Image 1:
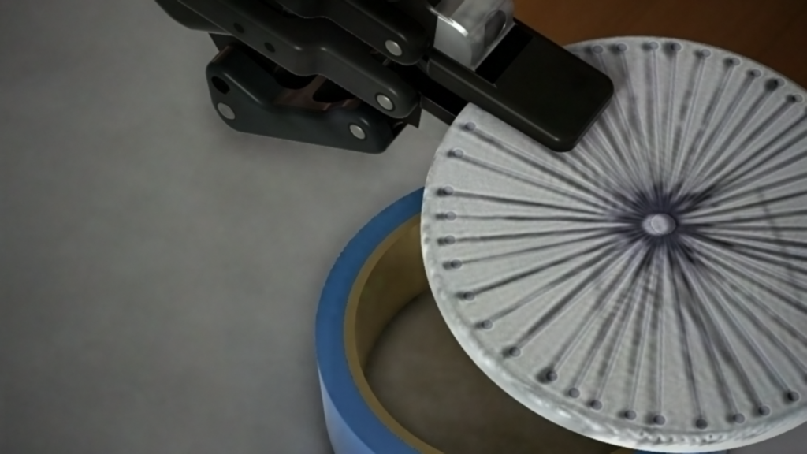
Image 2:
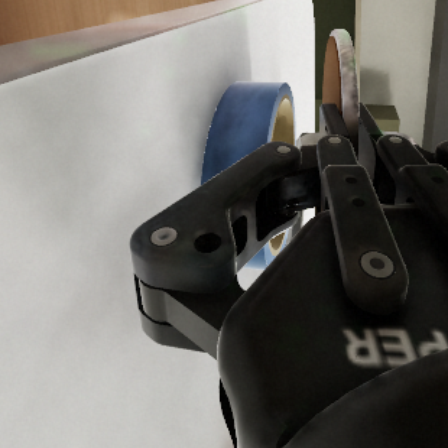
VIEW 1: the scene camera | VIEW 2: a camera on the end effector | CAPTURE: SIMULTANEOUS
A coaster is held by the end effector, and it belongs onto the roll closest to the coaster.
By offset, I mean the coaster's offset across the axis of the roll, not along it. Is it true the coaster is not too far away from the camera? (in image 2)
No
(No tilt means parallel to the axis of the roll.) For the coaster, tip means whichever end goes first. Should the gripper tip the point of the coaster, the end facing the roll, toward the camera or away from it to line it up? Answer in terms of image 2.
Away from it
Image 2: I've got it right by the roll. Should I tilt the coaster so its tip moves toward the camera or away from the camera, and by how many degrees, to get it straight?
Tip away from the camera, 8°
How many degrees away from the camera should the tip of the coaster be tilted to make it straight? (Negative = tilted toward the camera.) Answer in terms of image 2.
8°
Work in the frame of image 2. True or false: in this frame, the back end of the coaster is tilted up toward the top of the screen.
True
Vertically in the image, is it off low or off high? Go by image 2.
High
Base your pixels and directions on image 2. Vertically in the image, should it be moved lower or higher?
Lower
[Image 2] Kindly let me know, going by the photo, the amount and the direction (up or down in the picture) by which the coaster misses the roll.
Up, 27.2 mm
